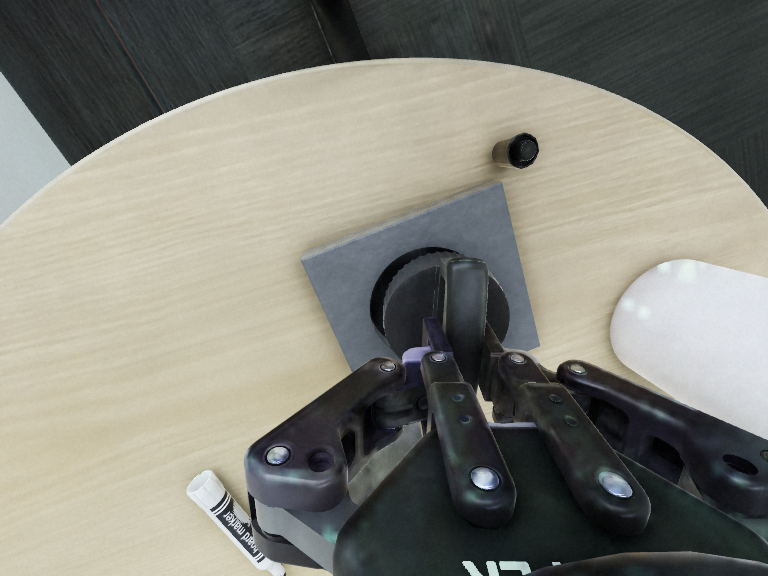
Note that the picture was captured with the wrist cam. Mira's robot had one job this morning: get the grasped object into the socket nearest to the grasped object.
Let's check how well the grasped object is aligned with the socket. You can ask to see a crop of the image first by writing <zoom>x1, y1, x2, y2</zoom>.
<zoom>350, 170, 570, 390</zoom>
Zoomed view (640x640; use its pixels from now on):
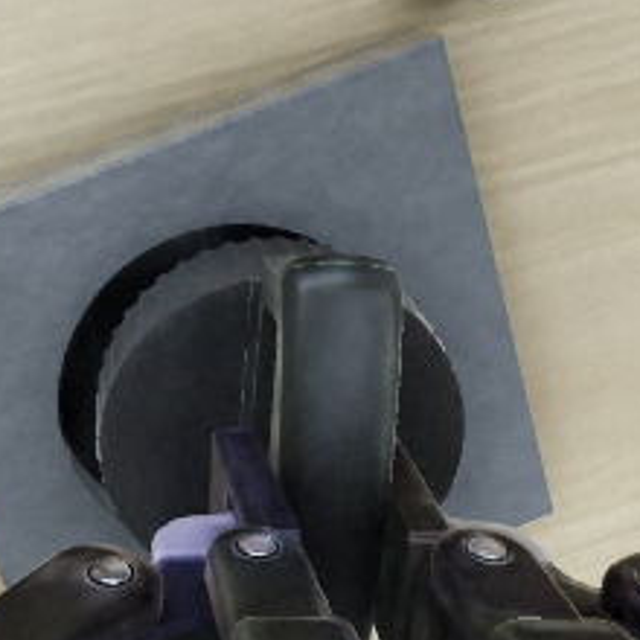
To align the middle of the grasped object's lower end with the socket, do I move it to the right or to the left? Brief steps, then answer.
Leading end at (264, 397), socket at (230, 395)
Gap along the axis ≈ 6.4 mm
Pushed straight in, it lands at (256, 386)
Its miss has a component of 25.5 px to the right
Scale that way ≈ 4.65 px/mm
Offset = 25.5 / 4.65 = 5.5 mm
=> Left
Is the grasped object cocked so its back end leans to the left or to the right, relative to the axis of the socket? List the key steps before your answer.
Leading end at (264, 397)
50 mm back along its center line: (308, 530)
If it were straight, that would be at (354, 509)
The difference has a component of 43.3 px to the left
At about 6.07 px/mm, that's 43.3 / 6.07 = 7.1 mm
Its back end leans asin(7.1 / 50) = 8° that way, so its leading end points to the right
=> Left
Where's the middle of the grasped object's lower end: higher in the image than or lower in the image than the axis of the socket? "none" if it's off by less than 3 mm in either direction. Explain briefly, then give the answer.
Leading end at (264, 397), socket at (230, 395)
Gap along the axis ≈ 6.4 mm
Pushed straight in, it lands at (256, 386)
Its miss has a component of 7.0 px toward the top of the picture
Scale that way ≈ 4.47 px/mm
Offset = 7.0 / 4.47 = 1.6 mm
=> none
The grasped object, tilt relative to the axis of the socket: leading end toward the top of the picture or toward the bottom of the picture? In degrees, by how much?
Up, 4°
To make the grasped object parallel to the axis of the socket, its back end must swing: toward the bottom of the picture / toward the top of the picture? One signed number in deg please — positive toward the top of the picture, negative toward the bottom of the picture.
+4
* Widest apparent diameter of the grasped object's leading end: 341 px
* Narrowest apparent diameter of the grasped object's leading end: 304 px
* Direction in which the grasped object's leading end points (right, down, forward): [0.01, -0.38, 0.93]
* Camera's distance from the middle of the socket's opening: 21.9 cm
